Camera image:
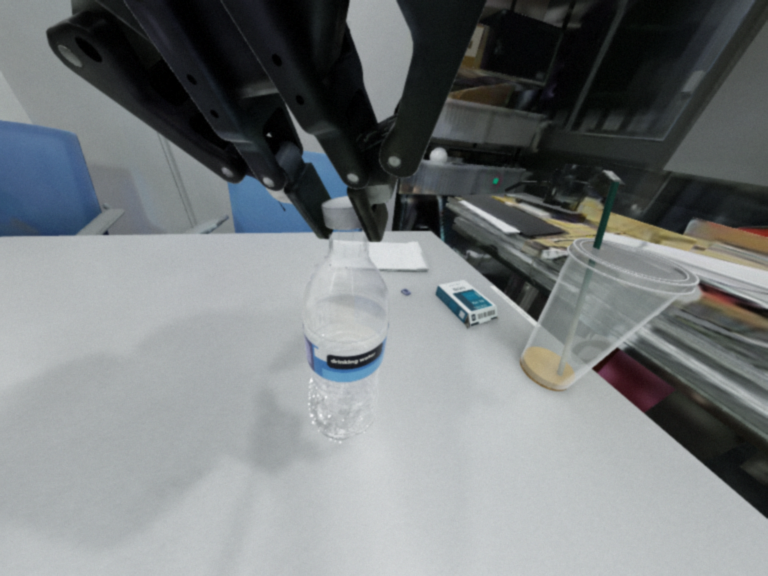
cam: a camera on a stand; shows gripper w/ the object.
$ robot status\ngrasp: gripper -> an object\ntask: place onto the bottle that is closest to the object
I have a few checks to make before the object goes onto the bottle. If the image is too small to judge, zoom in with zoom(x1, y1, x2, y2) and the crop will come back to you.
zoom(280, 170, 380, 270)
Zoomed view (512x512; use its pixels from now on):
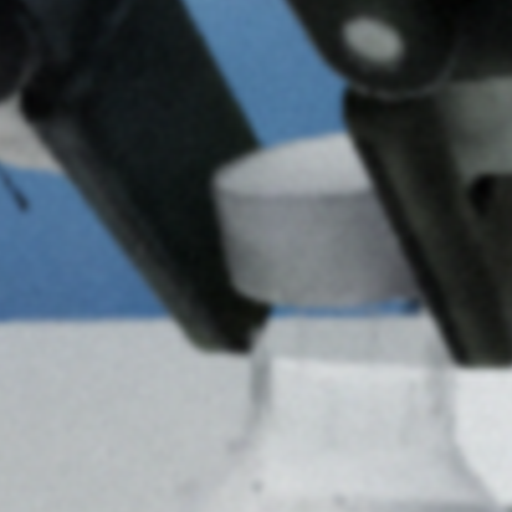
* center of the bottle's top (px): (353, 345)
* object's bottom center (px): (363, 267)
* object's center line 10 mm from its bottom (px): (349, 176)
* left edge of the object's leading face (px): (233, 281)

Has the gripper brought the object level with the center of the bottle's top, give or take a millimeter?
no
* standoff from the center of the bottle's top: 8.3 mm
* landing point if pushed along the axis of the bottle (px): (361, 336)
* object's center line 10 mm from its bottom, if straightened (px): (366, 177)
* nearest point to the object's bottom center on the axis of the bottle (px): (355, 275)

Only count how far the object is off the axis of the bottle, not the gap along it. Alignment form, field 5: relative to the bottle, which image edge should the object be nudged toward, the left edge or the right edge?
Left edge

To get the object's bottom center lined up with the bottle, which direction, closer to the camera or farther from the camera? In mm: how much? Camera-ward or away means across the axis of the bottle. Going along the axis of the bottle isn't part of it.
3.0 mm closer

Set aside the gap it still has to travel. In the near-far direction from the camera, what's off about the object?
It's too far from the camera.

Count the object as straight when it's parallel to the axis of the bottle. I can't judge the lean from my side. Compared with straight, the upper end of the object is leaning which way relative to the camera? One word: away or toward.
away

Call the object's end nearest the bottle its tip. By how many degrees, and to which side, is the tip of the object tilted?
10° to the right
